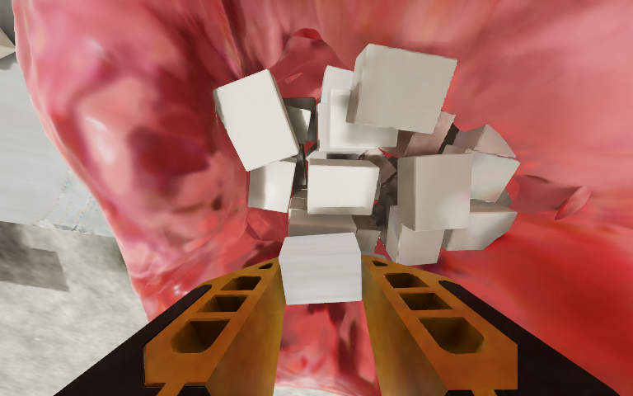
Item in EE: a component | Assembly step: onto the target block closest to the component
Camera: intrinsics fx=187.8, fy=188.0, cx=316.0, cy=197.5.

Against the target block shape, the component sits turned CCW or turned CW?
CCW
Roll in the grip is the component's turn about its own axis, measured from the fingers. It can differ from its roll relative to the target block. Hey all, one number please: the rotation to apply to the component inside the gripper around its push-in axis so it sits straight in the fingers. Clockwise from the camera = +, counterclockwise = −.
2°
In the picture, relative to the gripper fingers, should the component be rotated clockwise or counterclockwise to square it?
It should be rotated clockwise.
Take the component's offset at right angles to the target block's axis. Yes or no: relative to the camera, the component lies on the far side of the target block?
Yes
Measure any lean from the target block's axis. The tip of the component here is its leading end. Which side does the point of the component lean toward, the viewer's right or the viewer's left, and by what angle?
The viewer's right, 4°
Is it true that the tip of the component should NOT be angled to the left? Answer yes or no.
no
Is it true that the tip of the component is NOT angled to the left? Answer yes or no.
yes
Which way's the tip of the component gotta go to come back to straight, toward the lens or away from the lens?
Toward
